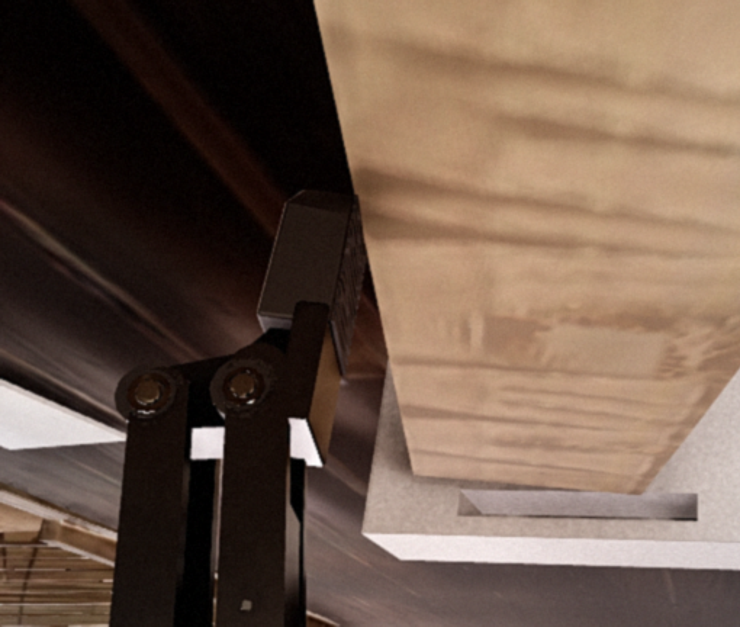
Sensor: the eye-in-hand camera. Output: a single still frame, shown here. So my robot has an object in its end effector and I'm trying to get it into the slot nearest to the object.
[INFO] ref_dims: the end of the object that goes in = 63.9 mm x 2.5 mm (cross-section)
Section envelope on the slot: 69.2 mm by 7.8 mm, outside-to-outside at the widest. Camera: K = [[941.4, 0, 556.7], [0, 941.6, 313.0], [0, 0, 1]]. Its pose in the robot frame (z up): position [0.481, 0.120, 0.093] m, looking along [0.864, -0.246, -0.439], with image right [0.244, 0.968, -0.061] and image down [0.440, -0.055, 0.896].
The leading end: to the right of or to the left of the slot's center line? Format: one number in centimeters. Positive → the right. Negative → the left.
-1.17
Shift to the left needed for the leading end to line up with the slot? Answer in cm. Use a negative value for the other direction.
-1.17
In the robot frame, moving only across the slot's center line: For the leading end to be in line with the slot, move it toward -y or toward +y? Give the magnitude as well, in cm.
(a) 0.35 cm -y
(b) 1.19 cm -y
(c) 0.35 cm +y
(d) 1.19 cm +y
d
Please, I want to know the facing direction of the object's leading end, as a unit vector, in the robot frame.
[0.94, -0.33, -0.04]
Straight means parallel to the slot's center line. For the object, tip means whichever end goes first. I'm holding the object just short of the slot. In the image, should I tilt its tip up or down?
Down
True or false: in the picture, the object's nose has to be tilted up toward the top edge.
False
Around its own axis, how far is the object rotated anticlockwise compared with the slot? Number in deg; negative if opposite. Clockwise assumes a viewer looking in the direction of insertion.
-1
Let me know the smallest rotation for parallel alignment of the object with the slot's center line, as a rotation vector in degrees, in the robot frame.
[0, -2, 15]
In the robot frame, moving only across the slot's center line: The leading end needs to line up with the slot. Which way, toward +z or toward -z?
+z
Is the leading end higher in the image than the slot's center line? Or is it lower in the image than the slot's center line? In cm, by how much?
0.46 cm higher
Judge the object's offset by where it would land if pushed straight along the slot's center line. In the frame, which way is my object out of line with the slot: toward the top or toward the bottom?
top
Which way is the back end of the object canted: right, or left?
It's canted right.
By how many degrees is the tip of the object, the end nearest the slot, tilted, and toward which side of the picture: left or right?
15° to the left
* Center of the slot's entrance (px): (575, 504)
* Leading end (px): (528, 481)
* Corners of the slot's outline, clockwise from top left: (459, 489), (697, 493), (697, 520), (456, 515)
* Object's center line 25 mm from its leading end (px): (534, 458)
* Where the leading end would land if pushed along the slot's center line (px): (535, 491)
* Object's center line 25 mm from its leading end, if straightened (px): (509, 453)
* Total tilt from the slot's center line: 15°
